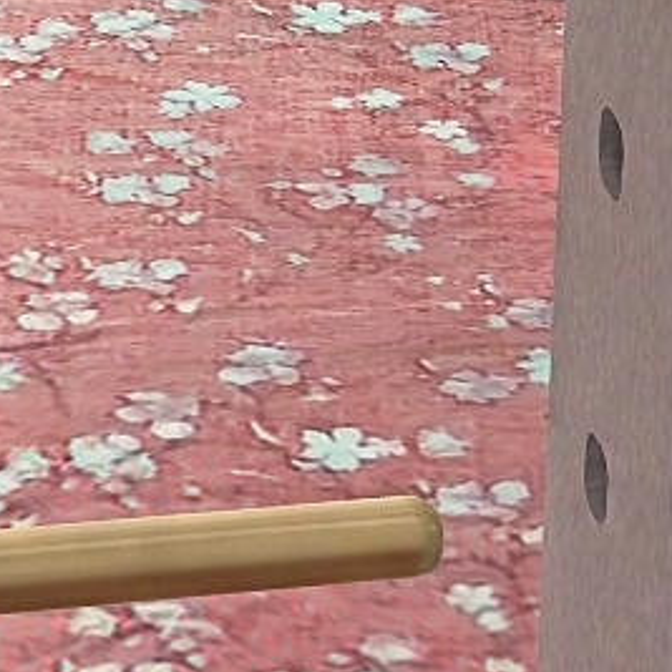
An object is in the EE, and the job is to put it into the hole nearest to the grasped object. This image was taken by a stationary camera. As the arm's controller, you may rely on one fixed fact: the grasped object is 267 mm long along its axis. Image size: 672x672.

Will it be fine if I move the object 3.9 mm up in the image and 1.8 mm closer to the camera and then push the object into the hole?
Yes. It's already straight, so go ahead.
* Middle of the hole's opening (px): (596, 479)
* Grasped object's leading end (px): (440, 534)
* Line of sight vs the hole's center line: 75 degrees
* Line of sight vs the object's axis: 76 degrees
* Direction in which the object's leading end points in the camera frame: [0.94, -0.09, 0.33]
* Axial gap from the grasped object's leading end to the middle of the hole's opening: 14.5 mm
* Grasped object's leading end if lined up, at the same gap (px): (441, 491)
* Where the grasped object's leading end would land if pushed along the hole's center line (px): (594, 521)
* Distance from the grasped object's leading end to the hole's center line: 4.3 mm
